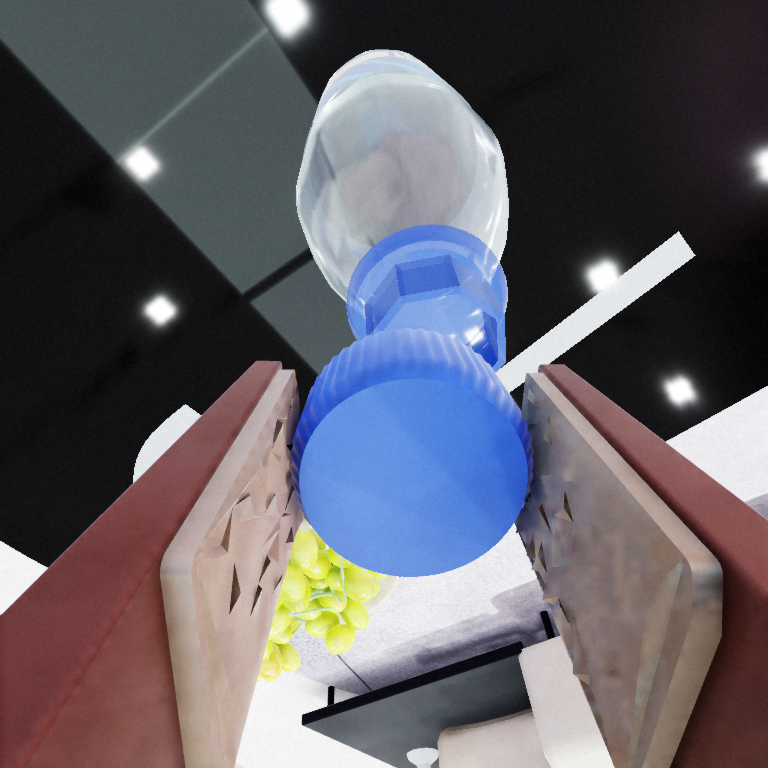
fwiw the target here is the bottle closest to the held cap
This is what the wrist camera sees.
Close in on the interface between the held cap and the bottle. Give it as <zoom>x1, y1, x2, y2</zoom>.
<zoom>220, 220, 680, 680</zoom>
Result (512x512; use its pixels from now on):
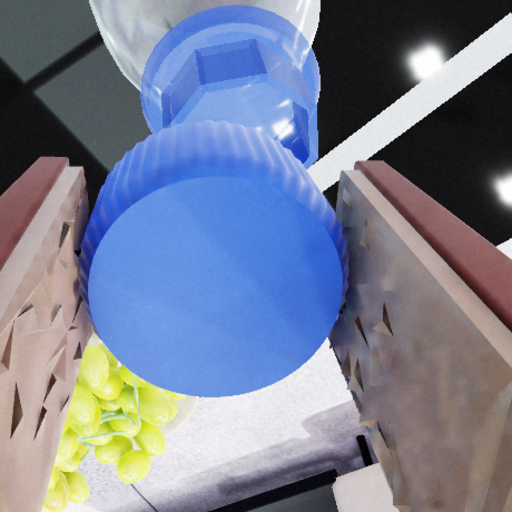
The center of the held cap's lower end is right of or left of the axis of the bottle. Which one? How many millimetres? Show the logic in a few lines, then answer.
Leading end at x=207, y=230, bottle at x=242, y=145
Gap along the axis ≈ 16.7 mm
Pushed straight on, it lands at x=198, y=159
Its miss has a component of 45.7 px left
Scale that way ≈ 6.42 px/mm
Offset = 45.7 / 6.42 = 7.1 mm
Final answer: Left, 7.1 mm
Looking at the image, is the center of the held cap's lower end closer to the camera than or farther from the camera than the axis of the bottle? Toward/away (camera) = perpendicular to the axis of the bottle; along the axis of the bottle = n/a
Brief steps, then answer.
Leading end at x=207, y=230, bottle at x=242, y=145
Gap along the axis ≈ 16.7 mm
Pushed straight on, it lands at x=198, y=159
Its miss has a component of 5.1 px farther from the camera
Scale that way ≈ 5.26 px/mm
Offset = 5.1 / 5.26 = 1.0 mm
Final answer: Farther
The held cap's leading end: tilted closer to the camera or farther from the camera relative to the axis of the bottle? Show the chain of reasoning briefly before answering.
Leading end at x=207, y=230
10 mm back along its center line: x=212, y=267
If it were straight, that would be at x=214, y=287
The difference has a component of 17.0 px closer to the camera
At about 5.86 px/mm, that's 17.0 / 5.86 = 2.9 mm
Its rear end leans asin(2.9 / 10) = 17° that way, so its leading end points farther from the camera
Final answer: Farther
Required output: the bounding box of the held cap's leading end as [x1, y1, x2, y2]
[93, 120, 321, 326]
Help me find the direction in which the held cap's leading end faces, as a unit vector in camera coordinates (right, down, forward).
[-0.01, -0.35, 0.94]
